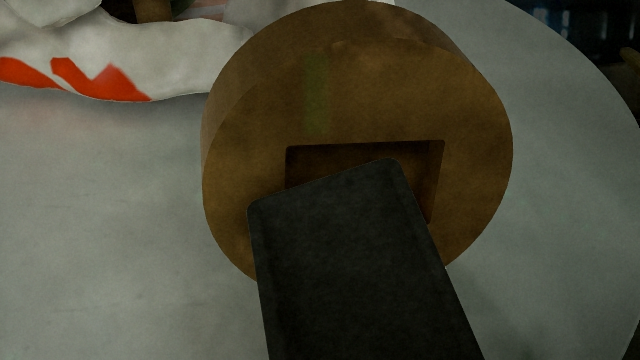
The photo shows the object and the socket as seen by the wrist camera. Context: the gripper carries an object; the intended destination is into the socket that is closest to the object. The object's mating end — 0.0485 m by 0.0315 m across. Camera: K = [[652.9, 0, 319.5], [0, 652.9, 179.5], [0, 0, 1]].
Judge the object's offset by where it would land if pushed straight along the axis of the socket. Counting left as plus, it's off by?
12 mm
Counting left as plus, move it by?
-12 mm
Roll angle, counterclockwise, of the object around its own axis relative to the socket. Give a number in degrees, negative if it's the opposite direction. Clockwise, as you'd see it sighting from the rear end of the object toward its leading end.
19.2
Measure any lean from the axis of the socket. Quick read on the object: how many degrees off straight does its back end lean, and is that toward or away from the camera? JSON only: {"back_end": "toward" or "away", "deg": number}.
{"back_end": "away", "deg": 8.4}
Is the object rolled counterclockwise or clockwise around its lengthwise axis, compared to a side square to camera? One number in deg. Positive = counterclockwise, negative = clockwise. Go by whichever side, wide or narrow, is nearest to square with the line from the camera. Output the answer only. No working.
2.5
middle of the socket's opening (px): (362, 187)
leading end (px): (331, 210)
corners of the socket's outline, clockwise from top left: (285, 145), (445, 139), (429, 224), (283, 234)
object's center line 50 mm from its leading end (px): (369, 343)
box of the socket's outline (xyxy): [283, 139, 445, 234]
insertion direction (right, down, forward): [-0.17, -0.56, 0.81]
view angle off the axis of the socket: 37.4°
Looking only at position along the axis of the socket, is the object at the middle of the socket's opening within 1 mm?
no
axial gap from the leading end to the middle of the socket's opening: 7 mm
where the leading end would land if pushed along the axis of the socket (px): (327, 197)
